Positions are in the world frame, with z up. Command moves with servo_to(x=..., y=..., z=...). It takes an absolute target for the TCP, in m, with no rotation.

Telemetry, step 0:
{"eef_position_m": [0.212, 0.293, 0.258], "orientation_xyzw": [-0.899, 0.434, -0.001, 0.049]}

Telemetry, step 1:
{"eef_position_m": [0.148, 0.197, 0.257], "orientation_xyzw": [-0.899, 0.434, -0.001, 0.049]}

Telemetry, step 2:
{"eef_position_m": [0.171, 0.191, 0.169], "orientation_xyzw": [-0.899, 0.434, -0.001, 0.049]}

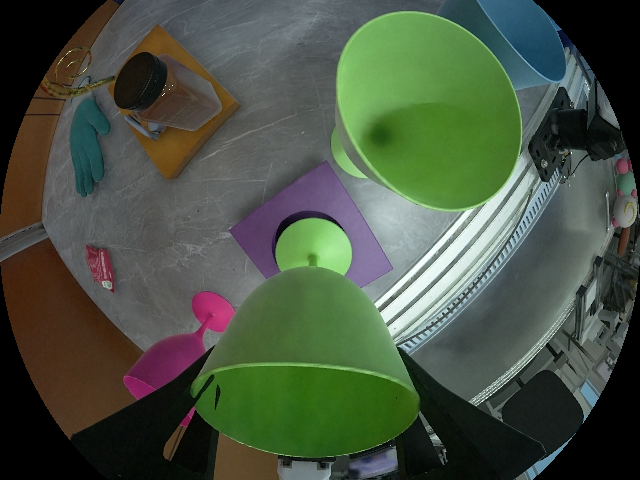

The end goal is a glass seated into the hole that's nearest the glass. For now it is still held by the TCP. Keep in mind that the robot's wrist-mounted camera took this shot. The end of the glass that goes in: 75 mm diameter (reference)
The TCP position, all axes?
[0.171, 0.191, 0.169]

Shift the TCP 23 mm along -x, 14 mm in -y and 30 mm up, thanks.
servo_to(x=0.148, y=0.177, z=0.199)
